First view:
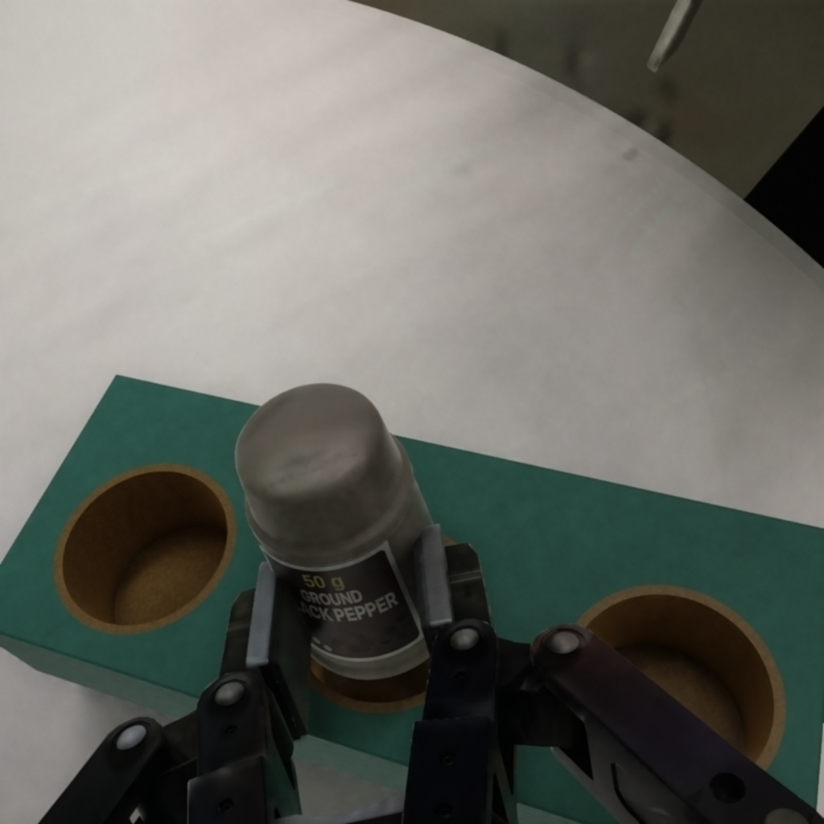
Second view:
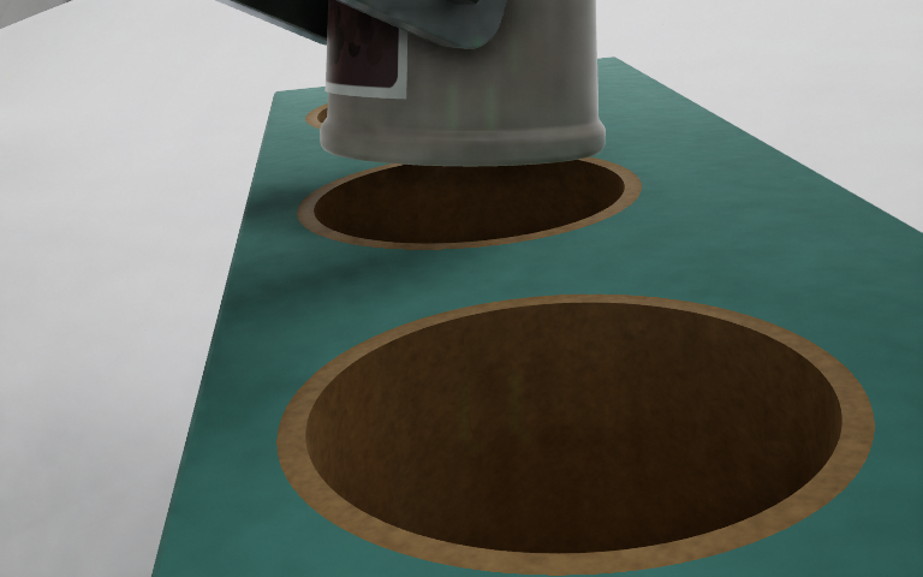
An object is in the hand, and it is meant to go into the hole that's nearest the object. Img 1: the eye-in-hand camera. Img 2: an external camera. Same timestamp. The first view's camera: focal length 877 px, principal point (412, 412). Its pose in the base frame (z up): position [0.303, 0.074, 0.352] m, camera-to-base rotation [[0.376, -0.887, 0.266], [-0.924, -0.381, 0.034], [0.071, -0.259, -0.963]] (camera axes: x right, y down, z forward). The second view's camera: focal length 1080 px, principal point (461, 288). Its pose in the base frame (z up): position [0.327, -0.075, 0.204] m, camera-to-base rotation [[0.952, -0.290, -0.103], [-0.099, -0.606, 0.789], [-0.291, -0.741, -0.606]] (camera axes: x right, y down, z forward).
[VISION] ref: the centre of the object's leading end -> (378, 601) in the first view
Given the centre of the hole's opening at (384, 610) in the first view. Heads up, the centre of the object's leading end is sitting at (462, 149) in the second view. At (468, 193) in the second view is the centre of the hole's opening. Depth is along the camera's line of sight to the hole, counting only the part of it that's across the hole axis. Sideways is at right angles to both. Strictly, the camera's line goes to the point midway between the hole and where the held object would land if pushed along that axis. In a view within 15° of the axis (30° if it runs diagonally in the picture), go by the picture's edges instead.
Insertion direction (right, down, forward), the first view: [0.12, 0.56, 0.82]
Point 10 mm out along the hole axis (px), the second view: (463, 131)
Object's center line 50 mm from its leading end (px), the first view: (330, 487)
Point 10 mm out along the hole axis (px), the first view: (378, 595)

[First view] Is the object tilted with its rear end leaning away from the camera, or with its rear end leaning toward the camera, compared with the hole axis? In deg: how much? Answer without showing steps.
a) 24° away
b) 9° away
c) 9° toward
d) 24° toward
b

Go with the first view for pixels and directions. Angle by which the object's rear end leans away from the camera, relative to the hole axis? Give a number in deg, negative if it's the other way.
+9

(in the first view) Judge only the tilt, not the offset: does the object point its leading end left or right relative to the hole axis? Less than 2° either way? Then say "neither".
neither
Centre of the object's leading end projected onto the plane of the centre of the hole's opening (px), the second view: (466, 192)
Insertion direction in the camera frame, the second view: [0.08, 0.93, 0.35]
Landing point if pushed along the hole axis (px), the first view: (382, 610)
